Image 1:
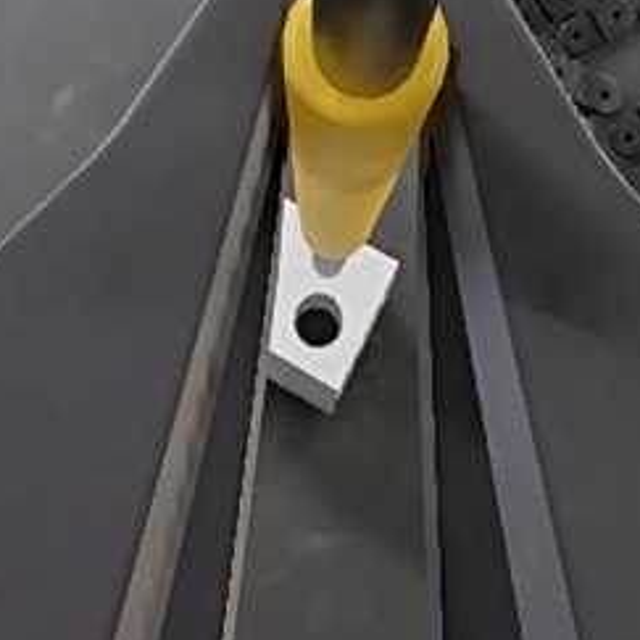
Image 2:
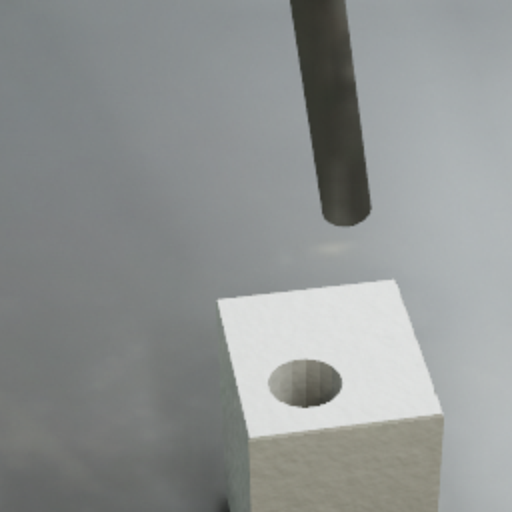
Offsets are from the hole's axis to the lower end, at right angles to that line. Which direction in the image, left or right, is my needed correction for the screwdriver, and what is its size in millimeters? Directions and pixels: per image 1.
Left, 0.9 mm

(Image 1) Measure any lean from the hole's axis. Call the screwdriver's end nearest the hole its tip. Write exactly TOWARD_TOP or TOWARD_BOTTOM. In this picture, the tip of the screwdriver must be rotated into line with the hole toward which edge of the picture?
TOWARD_BOTTOM

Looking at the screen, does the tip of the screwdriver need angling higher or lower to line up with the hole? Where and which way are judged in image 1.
Lower

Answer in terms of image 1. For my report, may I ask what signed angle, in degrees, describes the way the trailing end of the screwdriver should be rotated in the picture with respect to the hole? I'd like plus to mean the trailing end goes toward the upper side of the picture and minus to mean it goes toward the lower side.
+8°

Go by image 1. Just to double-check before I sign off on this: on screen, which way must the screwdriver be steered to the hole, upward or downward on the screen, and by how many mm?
Downward, 6.5 mm
